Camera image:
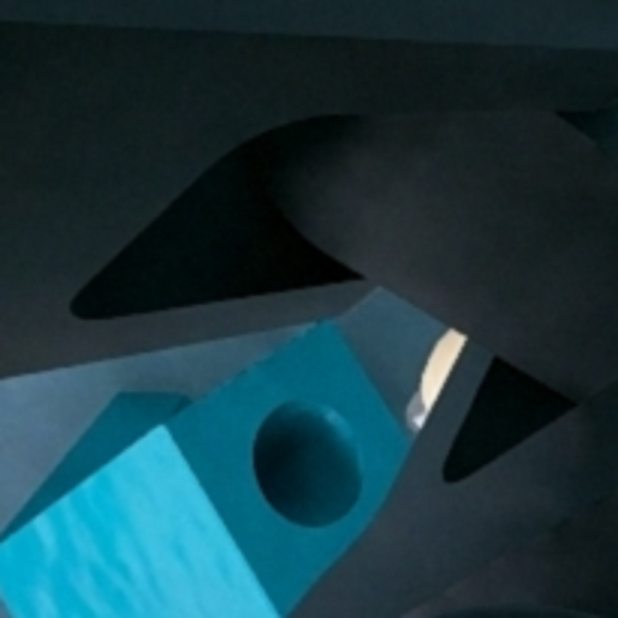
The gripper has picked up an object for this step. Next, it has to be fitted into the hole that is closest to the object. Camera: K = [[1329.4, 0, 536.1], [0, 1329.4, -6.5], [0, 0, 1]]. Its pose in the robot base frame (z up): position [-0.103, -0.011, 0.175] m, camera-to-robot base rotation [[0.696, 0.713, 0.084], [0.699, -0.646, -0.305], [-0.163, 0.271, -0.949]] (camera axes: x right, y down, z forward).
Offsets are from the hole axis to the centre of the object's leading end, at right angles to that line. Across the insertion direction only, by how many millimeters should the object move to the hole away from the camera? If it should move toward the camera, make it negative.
-6.4 mm
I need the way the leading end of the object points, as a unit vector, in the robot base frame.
[-0.01, -0.94, -0.33]
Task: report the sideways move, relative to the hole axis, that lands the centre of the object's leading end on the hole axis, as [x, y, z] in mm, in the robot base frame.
[-4.2, -1.7, 4.9]
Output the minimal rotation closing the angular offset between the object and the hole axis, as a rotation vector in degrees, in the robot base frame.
[0, 0, 0]
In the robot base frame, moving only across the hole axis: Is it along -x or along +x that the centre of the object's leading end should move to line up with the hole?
-x
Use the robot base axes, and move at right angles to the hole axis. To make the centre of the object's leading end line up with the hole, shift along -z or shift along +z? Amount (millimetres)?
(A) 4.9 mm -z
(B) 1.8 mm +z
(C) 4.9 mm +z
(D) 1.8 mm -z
C
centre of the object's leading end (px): [416, 418]
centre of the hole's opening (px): [309, 461]
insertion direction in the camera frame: [-0.60, 0.52, 0.60]
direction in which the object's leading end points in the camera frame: [-0.61, 0.52, 0.60]
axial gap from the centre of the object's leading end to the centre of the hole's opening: 12.4 mm
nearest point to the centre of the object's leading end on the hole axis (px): [367, 426]
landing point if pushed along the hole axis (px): [358, 453]
